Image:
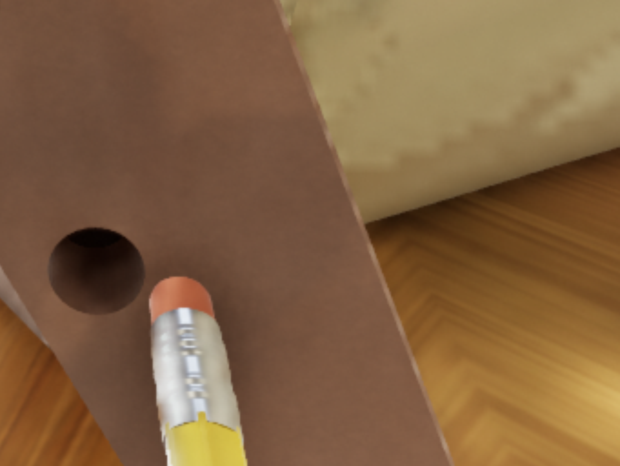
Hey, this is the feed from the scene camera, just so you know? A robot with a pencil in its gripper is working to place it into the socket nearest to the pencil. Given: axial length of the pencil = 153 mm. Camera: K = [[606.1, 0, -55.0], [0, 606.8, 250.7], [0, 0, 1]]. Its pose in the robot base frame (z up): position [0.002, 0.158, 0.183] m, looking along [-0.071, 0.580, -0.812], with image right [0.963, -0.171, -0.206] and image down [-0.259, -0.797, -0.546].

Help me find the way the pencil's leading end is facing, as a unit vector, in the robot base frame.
[0.28, 0.94, -0.21]
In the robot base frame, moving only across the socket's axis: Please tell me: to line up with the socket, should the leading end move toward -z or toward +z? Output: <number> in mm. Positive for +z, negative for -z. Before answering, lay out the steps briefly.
Move to the right ≈ -9.5 mm, along [0.97, -0.22, 0.11]
Move away from the viewer ≈ 0.9 mm, along [-0.02, -0.51, -0.86]
z: -9.5 × 0.11 + 0.9 × -0.86 = -1.8 mm
So: -1.8
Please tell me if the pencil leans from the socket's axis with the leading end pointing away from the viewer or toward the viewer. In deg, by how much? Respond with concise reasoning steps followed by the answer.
If it were straight, the pencil would be seen about 32° from end-on
It's seen about 49° from end-on
Its tail end leans 49 - 32 = 17° away from the viewer, so its leading end points toward the viewer
So: 17 degrees toward
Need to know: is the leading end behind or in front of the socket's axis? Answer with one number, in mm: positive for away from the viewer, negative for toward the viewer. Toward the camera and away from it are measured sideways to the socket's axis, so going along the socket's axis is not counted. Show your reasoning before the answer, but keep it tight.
Leading end at (178, 293), socket at (95, 272)
Gap along the axis ≈ 8.9 mm
Pushed straight in, it lands at (169, 257)
Its miss has a component of 5.9 px toward the viewer
Scale that way ≈ 6.63 px/mm
Offset = 5.9 / 6.63 = 0.9 mm
So: -0.9
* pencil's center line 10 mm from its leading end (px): (189, 364)
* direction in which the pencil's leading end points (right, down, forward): [0.15, -0.70, 0.70]
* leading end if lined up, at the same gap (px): (96, 308)
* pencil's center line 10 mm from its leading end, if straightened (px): (191, 343)
